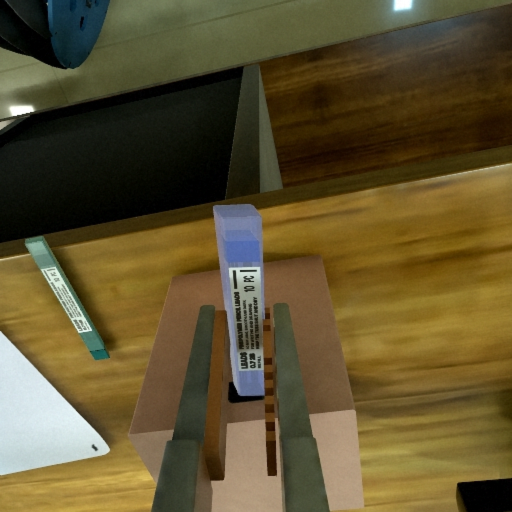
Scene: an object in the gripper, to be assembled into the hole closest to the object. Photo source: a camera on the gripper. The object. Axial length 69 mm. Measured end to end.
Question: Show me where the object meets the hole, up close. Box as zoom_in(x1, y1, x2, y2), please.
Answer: zoom_in(160, 260, 330, 430)
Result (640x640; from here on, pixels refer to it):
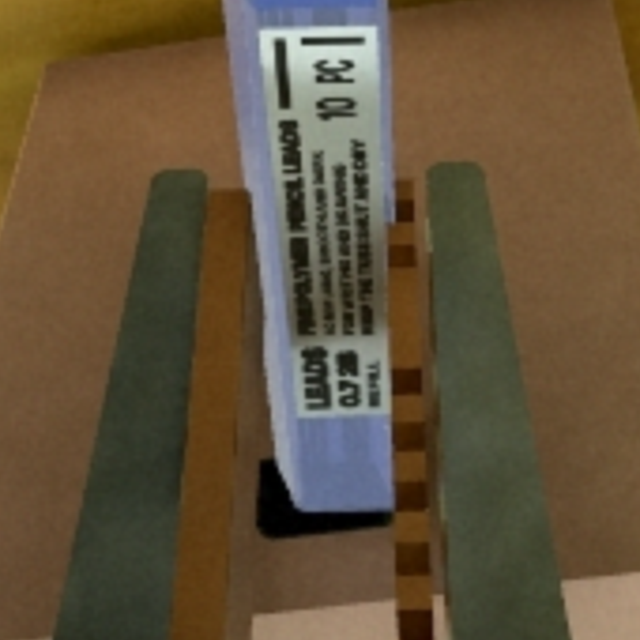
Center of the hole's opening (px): (315, 492)
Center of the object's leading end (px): (339, 484)
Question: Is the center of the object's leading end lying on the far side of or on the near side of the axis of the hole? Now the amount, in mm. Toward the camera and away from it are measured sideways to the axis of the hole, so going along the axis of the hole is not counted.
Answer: Near side, 3.5 mm
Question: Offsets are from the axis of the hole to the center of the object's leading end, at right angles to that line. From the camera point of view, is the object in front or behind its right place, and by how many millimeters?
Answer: In front, 3.5 mm
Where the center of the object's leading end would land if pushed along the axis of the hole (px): (348, 515)
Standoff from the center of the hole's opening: 4.2 mm
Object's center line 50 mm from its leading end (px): (306, 51)
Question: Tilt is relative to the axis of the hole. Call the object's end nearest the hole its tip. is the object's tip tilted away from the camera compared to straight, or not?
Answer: yes
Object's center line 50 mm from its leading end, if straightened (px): (197, 9)
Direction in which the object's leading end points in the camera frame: [0.03, 0.76, 0.65]
